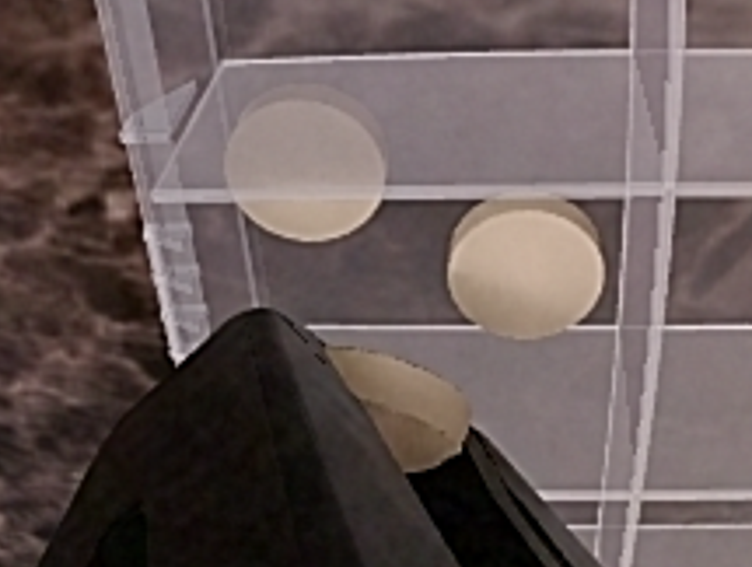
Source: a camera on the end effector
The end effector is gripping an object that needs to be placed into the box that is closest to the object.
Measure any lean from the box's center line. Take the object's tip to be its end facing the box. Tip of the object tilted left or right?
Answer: Right
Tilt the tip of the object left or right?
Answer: Left
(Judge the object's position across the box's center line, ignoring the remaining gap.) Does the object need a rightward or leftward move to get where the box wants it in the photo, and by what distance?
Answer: Rightward, 2.0 mm
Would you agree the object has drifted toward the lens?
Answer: Yes
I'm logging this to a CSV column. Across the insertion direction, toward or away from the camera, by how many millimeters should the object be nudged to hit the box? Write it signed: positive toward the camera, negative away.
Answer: -2.7
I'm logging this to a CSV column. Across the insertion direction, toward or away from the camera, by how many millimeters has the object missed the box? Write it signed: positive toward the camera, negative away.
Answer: 2.7
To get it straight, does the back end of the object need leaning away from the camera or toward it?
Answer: Toward the camera
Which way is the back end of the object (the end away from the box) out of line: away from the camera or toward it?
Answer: Away from the camera
